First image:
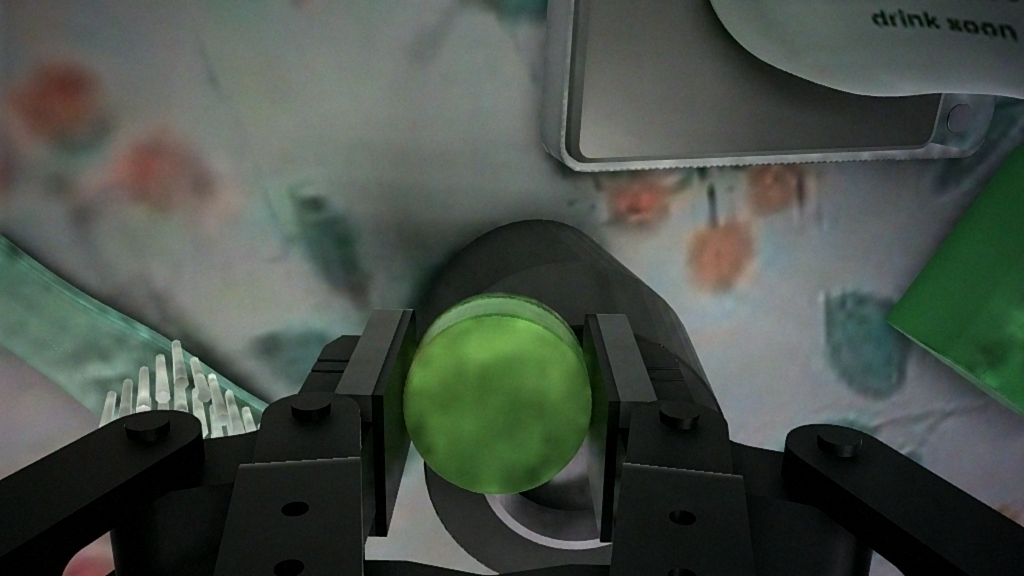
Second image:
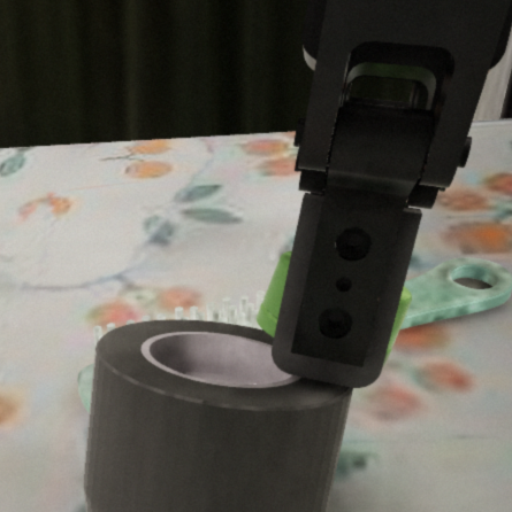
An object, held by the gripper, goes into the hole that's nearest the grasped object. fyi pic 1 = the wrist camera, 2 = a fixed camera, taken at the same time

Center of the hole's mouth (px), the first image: [576, 467]
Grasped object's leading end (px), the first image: [499, 377]
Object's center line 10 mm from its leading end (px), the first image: [498, 394]
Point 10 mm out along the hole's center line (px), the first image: [580, 498]
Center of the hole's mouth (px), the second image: [221, 357]
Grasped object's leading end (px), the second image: [319, 339]
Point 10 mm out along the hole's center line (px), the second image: [227, 315]
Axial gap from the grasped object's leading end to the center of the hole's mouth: 0.38 cm
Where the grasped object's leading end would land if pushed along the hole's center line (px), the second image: [316, 354]
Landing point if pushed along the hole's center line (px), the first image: [500, 368]
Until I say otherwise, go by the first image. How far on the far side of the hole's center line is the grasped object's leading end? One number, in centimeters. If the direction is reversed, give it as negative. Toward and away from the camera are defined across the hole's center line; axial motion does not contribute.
-2.10
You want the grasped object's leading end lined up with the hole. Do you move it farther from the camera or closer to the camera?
Farther
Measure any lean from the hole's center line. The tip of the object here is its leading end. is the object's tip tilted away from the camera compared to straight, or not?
yes
